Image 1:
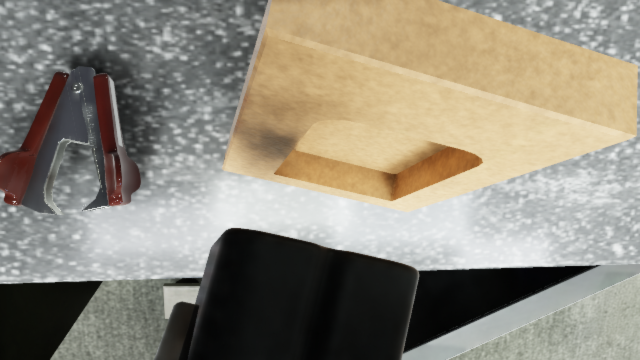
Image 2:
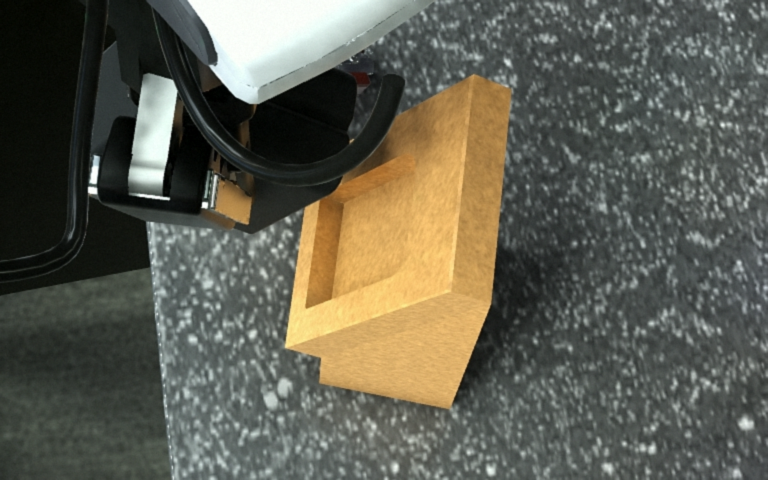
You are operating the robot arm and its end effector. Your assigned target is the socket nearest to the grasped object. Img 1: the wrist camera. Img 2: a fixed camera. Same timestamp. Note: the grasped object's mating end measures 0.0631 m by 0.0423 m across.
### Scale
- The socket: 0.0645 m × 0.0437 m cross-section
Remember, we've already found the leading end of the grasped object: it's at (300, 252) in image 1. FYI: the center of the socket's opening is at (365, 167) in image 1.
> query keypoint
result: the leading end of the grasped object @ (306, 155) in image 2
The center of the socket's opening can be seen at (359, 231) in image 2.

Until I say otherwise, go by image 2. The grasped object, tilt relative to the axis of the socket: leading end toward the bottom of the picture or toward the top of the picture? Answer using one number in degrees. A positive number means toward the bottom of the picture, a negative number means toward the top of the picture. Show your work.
Leading end at (306, 155)
50 mm back along its center line: (168, 106)
If it were straight, that would be at (169, 108)
The difference has a component of 1.9 px toward the top of the picture
At about 3.18 px/mm, that's 1.9 / 3.18 = 0.6 mm
Its back end leans asin(0.6 / 50) = 1° that way, so its leading end points toward the bottom of the picture
Answer: +1
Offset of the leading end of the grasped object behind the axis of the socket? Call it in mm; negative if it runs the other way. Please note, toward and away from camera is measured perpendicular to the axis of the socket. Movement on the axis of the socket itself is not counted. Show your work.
Image 2: leading end at (306, 155), socket at (359, 231)
Image 1: leading end at (300, 252), socket at (365, 167)
Let g be the gap along the axis, d the offset away from image 2's camera, and s the offset downward in image 2
s ≈ -18.4 mm
In image 2 it looks 24.3 mm out along the axis: 0.89 g + 0.46 d + 0.01 s = 24.3
In image 1 it looks -12.7 mm across the axis (right is positive): -0.65 d + 0.76 s = -12.7
Solving: g = 28.5 mm, d = -2.0 mm
Answer: -2.0
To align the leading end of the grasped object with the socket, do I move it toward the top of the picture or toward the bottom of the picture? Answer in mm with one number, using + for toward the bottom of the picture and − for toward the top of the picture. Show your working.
Leading end at (306, 155), socket at (359, 231)
Gap along the axis ≈ 28.5 mm
Pushed straight in, it lands at (378, 180)
Its miss has a component of 54.0 px toward the top of the picture
Scale that way ≈ 2.94 px/mm
Offset = 54.0 / 2.94 = 18.4 mm
Answer: +18.4
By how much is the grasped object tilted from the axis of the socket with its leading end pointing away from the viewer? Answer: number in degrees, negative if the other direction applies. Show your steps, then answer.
If it were straight, the grasped object would be seen about 66° from end-on
It's seen about 67° from end-on
Its back end leans 67 - 66 = 1° away from the viewer, so its leading end points toward the viewer
Answer: -1
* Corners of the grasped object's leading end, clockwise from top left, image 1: (228, 221), (433, 268), (342, 270), (212, 242)
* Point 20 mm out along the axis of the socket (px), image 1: (354, 235)
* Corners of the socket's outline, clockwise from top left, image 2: (320, 195), (418, 146), (403, 272), (304, 309)
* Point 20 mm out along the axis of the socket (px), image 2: (308, 214)
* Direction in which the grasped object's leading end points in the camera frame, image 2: [0.84, 0.29, 0.45]
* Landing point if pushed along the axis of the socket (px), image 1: (319, 146)
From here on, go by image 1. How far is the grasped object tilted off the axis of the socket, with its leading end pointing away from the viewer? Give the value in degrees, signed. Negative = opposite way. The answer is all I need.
-1
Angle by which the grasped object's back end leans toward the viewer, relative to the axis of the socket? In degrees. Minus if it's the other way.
-1
